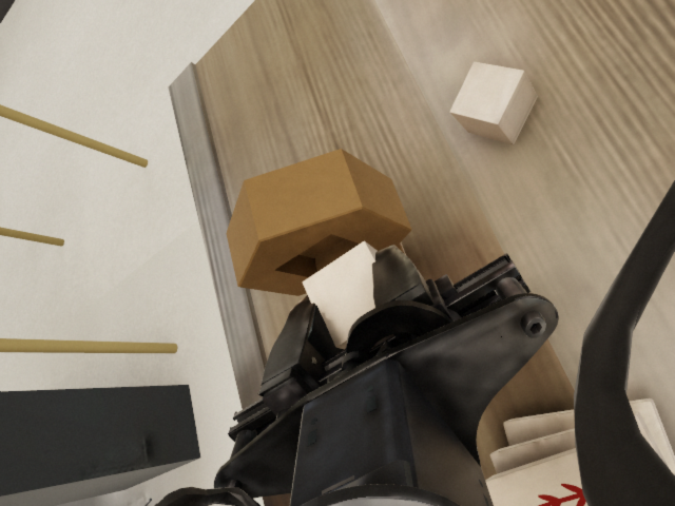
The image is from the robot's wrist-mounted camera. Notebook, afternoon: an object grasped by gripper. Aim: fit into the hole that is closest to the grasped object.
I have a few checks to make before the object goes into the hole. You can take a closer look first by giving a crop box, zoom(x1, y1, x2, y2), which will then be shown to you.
zoom(160, 150, 410, 400)
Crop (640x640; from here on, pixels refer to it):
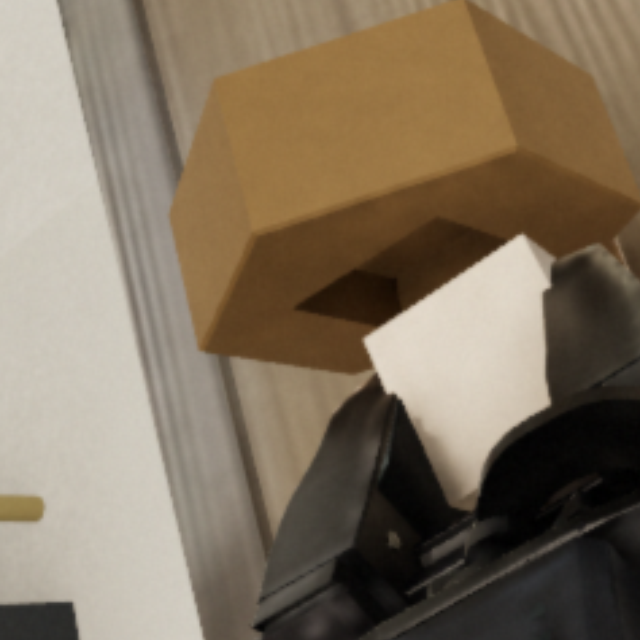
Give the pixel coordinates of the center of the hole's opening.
(422, 280)
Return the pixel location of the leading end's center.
(481, 310)
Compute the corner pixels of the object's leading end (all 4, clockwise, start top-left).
(361, 338), (521, 231), (590, 284), (447, 376)
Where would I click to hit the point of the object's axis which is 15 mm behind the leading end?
(523, 393)
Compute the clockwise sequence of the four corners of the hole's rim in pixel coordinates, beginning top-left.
(291, 308), (437, 215), (547, 253), (410, 333)
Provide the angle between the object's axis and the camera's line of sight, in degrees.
66°
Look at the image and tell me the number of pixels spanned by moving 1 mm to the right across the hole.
6.0
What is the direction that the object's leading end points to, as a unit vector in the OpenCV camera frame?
[-0.40, -0.80, 0.45]
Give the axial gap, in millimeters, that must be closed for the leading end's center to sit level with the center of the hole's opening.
13.6 mm
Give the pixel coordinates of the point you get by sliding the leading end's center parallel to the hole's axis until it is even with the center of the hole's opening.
(456, 233)
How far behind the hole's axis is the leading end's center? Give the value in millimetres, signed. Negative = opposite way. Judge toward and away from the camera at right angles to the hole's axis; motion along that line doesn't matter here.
-13.6
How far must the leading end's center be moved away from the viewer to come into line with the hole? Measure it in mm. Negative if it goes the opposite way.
13.6
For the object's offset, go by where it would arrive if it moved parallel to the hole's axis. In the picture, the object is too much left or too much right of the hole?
Too much right
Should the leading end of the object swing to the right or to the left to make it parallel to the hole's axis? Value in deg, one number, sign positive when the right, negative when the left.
8
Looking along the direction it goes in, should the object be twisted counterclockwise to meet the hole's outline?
Yes.
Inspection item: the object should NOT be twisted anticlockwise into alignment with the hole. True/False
False
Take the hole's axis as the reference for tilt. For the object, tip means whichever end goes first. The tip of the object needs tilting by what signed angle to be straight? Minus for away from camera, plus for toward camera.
+4°
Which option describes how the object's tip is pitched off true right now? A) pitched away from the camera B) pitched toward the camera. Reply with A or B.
A
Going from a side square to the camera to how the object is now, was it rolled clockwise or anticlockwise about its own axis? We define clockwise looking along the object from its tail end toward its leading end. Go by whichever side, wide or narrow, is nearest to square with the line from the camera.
anticlockwise
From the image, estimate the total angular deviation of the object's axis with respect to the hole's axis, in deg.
8°
